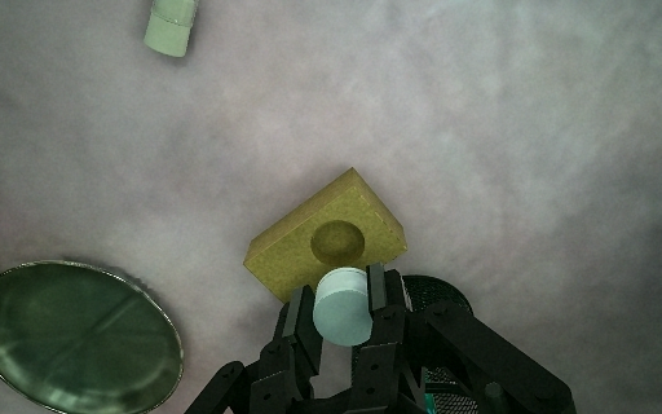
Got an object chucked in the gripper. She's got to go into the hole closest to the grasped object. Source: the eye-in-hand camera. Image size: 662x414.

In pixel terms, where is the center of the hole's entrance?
(337, 244)
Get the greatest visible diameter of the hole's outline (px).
55 px
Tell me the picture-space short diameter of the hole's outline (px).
47 px
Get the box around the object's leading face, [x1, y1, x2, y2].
[316, 267, 379, 323]
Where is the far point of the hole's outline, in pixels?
(337, 267)
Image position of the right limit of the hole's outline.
(365, 244)
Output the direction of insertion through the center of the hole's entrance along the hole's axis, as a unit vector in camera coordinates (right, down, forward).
[0.02, -0.45, 0.90]
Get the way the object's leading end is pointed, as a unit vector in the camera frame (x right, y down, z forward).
[0.07, -0.33, 0.94]
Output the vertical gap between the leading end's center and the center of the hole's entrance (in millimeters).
47 mm
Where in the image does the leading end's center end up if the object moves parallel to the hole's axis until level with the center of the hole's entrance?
(347, 243)
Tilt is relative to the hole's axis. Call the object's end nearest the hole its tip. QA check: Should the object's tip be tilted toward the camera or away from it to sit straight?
The tip should be tilted 7° toward the camera.
